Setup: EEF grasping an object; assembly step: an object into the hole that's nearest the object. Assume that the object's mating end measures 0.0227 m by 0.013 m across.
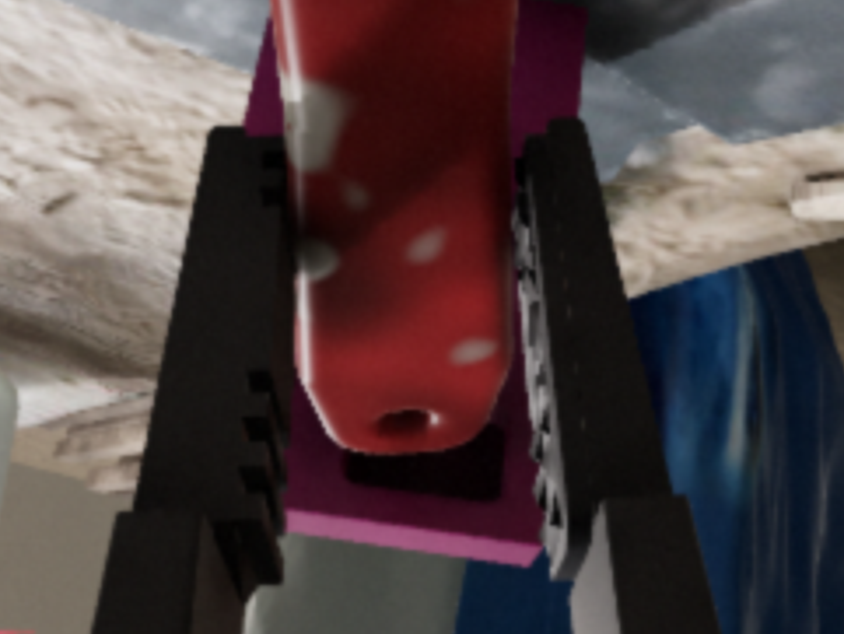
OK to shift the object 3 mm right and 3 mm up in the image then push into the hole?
Not yet. That move goes the wrong way. Tilt the object's tail end 9.2° down in the image, pivoting on its leading end. Roll it 11.0° clockwise, as seen from its tail end. Shift the object 3 mm right and 3 mm down in the image. Then push it straight in.
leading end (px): (405, 413)
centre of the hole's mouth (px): (426, 443)
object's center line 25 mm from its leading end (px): (403, 333)
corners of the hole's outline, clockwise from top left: (353, 384), (513, 406), (503, 505), (337, 481)
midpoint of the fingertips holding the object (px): (398, 177)
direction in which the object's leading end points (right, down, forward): [0.00, 0.60, 0.80]
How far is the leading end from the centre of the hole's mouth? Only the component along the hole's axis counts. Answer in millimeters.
Can't tell exactly when looking along the axis: probably 1 to 19 mm. A side view would help.
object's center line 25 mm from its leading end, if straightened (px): (403, 365)
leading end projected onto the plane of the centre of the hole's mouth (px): (406, 420)
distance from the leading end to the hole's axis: 4 mm
